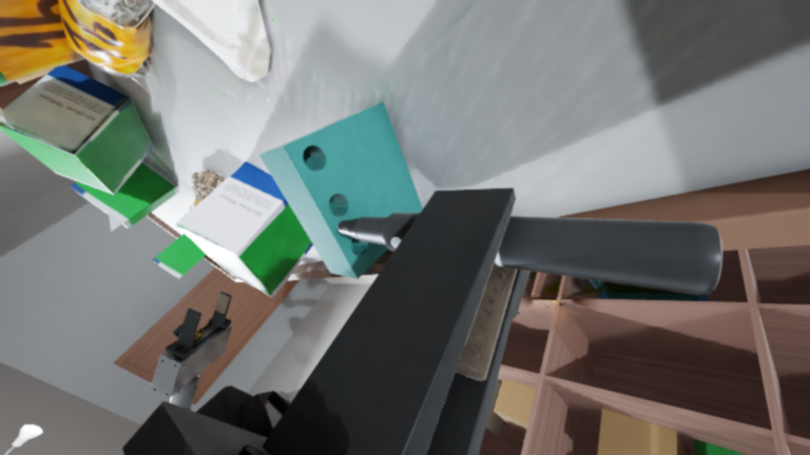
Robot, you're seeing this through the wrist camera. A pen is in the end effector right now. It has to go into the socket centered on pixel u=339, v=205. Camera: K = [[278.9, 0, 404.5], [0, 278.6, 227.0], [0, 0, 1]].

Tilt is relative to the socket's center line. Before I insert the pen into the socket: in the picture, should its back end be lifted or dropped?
Lifted
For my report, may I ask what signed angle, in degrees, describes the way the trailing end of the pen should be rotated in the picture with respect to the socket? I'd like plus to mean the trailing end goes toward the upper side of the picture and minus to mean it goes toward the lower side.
+2°
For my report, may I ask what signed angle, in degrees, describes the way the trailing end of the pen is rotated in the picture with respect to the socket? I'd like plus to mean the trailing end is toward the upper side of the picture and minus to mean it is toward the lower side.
-2°
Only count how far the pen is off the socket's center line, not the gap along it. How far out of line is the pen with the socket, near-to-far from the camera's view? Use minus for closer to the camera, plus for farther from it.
-8.0 mm
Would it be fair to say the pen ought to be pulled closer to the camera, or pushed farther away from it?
pushed
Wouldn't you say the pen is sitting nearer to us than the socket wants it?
Yes
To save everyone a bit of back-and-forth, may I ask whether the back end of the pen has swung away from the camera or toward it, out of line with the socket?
Away
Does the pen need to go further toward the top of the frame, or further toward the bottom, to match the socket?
Further toward the top
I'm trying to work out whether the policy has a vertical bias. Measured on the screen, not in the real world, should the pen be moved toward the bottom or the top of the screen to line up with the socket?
Top
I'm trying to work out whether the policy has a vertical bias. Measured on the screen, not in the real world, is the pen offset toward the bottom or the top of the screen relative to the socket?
Bottom
